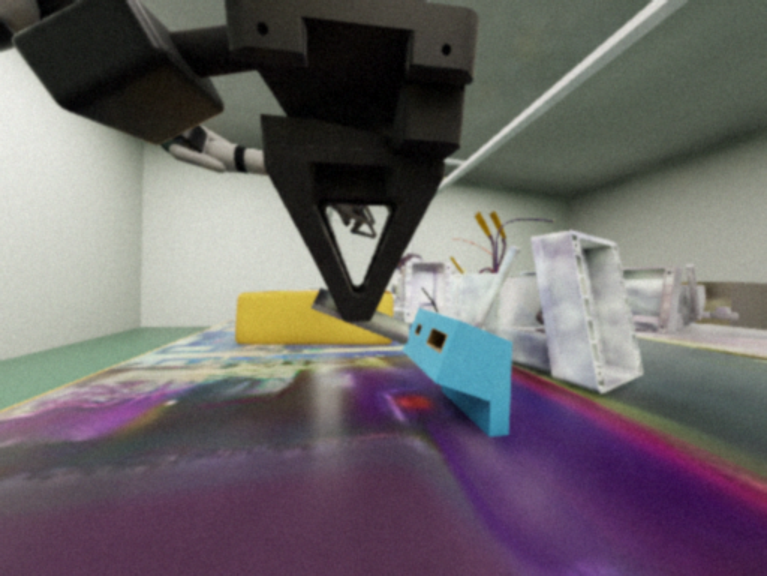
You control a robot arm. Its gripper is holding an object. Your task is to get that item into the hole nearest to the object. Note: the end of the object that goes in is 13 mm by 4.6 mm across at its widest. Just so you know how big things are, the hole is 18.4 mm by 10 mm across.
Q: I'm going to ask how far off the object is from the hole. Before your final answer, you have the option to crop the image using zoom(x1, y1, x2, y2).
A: zoom(330, 270, 480, 420)
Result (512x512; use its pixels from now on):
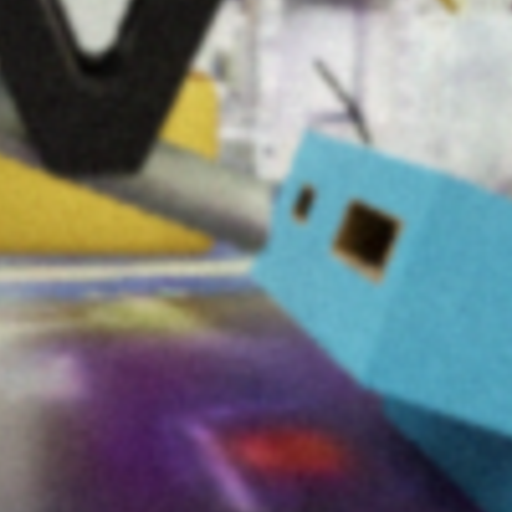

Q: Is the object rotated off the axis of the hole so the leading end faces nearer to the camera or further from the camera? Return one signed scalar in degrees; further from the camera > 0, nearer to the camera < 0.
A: -1

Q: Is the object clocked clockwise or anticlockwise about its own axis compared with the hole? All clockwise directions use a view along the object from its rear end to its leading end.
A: Clockwise

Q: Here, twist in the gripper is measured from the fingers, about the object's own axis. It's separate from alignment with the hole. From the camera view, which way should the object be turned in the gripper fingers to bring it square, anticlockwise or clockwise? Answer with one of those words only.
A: anticlockwise
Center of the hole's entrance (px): (364,238)
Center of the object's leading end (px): (263,218)
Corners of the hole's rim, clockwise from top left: (352,200), (400,222), (377,281), (332,251)
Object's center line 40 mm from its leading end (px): (42,129)
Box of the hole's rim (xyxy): [332, 200, 400, 281]
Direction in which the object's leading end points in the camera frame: [0.90, 0.39, 0.20]
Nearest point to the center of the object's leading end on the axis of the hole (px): (273,203)
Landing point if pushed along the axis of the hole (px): (354,252)
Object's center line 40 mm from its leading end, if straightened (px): (40,134)
